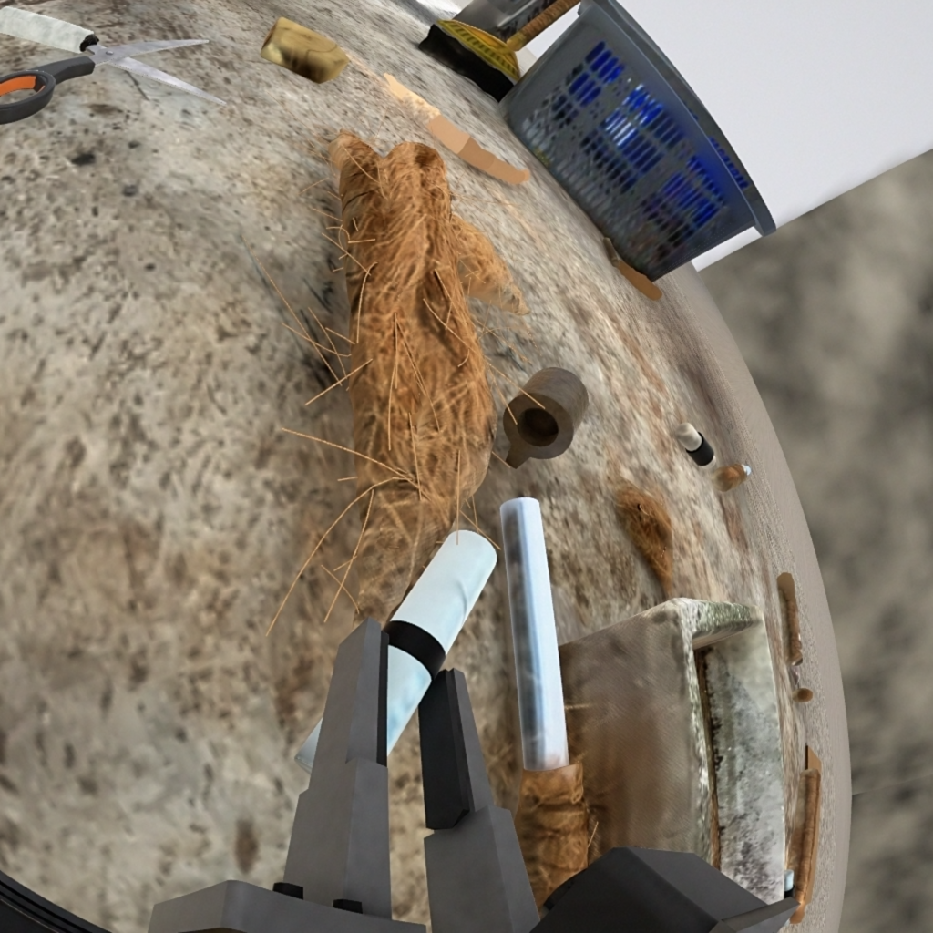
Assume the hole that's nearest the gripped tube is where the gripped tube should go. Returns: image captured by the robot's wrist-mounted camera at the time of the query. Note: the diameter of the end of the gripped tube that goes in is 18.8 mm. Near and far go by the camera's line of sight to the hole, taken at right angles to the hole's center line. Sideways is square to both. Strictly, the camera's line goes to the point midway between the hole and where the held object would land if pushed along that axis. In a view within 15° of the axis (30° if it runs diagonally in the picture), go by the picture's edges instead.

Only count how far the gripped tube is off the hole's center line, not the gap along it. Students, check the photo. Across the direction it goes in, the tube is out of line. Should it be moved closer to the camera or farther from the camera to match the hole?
Closer
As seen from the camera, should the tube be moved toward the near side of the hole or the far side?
near
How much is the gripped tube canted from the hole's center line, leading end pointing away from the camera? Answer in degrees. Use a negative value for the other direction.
1
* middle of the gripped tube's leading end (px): (471, 551)
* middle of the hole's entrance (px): (537, 427)
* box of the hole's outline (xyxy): [516, 407, 558, 446]
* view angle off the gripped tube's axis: 48 deg
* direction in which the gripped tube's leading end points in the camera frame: [0.39, -0.51, 0.77]
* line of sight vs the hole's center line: 32 deg
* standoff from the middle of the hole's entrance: 86.5 mm
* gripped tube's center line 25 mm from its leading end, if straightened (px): (438, 602)
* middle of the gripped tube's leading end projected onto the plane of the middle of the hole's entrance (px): (543, 435)
